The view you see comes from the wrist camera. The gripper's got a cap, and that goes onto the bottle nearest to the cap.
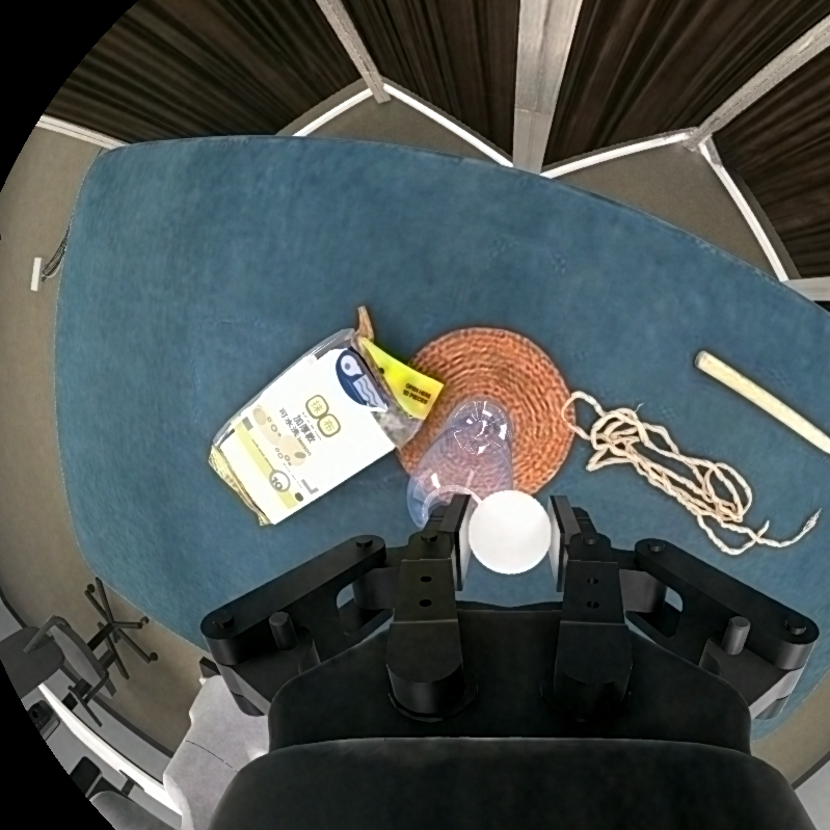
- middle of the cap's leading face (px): (509, 529)
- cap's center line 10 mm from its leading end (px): (509, 534)
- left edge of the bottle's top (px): (421, 510)
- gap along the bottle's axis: 24.4 mm
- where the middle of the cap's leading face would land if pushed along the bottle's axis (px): (509, 503)
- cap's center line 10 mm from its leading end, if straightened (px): (510, 543)
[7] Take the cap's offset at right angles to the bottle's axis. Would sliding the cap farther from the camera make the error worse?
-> No
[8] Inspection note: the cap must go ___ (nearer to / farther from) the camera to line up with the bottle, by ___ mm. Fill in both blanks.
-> Farther from, 10.8 mm
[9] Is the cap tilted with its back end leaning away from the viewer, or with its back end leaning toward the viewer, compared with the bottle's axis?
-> toward
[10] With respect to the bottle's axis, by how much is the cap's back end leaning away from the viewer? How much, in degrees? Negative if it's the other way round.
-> -20
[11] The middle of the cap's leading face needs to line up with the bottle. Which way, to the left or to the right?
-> left
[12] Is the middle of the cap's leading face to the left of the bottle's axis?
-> no
